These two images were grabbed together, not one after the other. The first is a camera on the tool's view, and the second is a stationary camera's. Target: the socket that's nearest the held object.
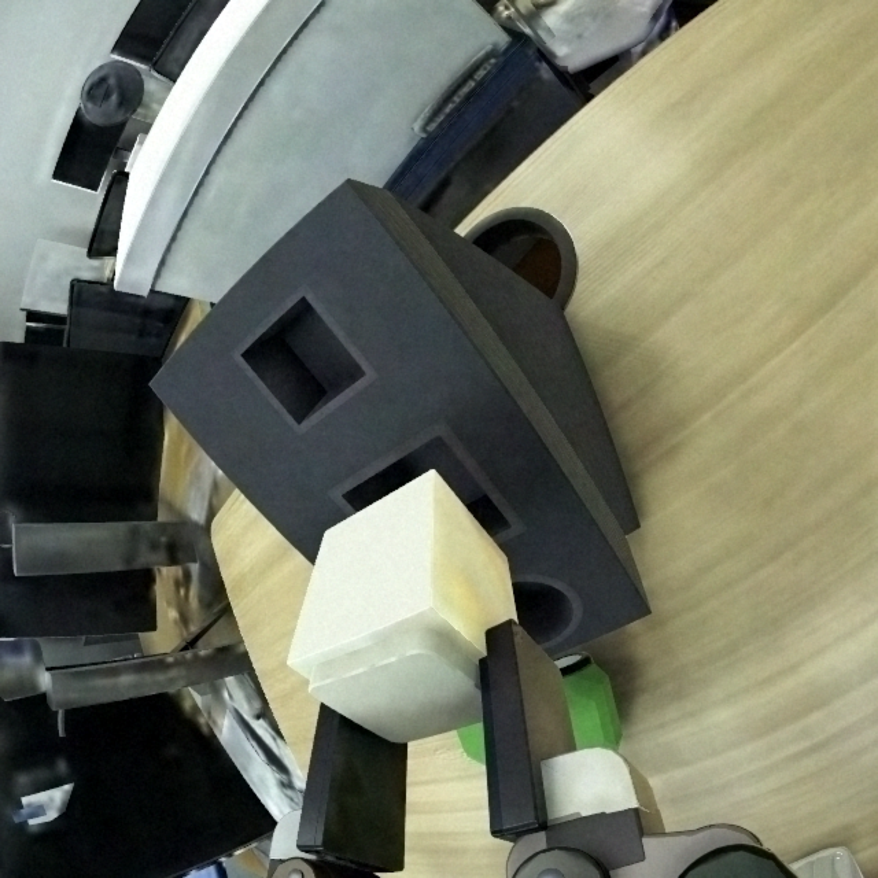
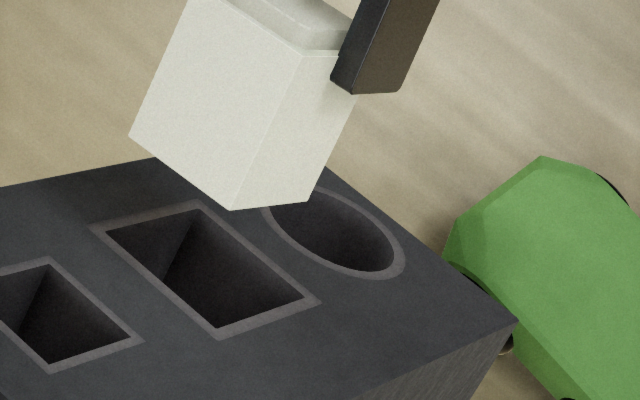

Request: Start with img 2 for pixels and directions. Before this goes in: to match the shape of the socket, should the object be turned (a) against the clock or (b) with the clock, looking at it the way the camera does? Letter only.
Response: a

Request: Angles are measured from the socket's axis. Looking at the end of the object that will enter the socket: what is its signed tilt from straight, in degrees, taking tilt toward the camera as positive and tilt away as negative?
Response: 5.6°

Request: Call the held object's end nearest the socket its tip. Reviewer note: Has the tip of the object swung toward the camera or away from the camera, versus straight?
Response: The tip has swung 5.6° toward the camera.

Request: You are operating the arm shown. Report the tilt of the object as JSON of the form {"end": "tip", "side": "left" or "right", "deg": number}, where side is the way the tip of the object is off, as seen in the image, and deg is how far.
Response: {"end": "tip", "side": "right", "deg": 1.7}

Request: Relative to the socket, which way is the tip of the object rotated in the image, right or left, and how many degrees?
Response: Right, 1.7 degrees

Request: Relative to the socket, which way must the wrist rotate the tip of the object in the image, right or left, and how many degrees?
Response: Left, 1.7 degrees

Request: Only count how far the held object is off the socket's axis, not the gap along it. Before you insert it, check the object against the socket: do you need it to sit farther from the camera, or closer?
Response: Farther

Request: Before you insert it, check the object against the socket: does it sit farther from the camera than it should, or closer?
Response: Closer

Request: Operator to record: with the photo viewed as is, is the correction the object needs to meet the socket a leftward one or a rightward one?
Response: Rightward

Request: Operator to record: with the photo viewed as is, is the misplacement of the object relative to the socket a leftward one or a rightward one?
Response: Leftward
